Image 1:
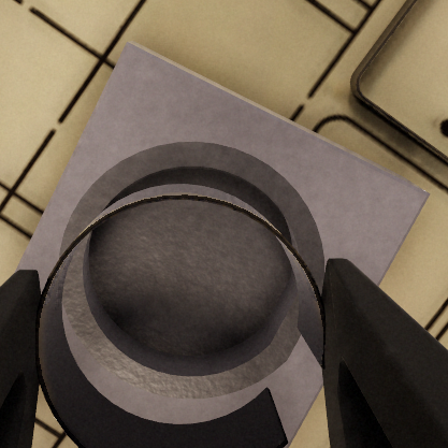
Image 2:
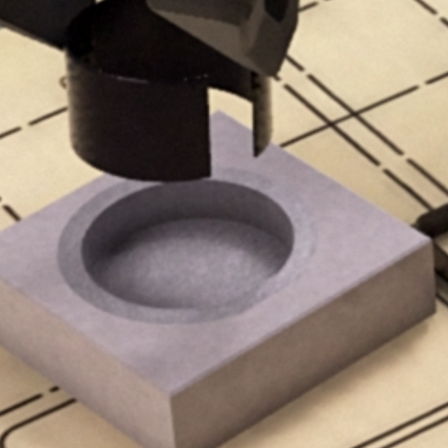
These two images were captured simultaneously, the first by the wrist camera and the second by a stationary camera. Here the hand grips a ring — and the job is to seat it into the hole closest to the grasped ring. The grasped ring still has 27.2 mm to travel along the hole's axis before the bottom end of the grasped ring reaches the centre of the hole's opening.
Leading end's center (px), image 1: (180, 306)
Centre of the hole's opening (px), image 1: (191, 273)
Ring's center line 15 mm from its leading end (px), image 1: (180, 328)
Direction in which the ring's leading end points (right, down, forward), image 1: [0.00, -0.01, 1.00]
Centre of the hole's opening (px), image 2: (187, 243)
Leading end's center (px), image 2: (171, 132)
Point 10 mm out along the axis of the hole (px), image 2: (183, 206)
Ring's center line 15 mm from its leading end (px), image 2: (168, 69)
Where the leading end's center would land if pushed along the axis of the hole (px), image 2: (182, 233)
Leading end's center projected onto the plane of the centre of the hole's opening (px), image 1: (179, 260)

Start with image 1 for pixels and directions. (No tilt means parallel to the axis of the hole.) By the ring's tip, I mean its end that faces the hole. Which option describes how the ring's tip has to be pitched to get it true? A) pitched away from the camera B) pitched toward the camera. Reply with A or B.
B

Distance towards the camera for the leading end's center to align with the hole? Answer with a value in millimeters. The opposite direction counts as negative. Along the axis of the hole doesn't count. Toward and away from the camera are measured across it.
-3

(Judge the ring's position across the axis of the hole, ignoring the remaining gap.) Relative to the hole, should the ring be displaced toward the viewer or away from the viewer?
Away from the viewer

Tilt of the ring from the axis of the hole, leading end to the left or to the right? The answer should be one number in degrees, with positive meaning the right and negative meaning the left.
-0.3

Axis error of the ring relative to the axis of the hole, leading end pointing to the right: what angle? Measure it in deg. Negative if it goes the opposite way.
-0.3
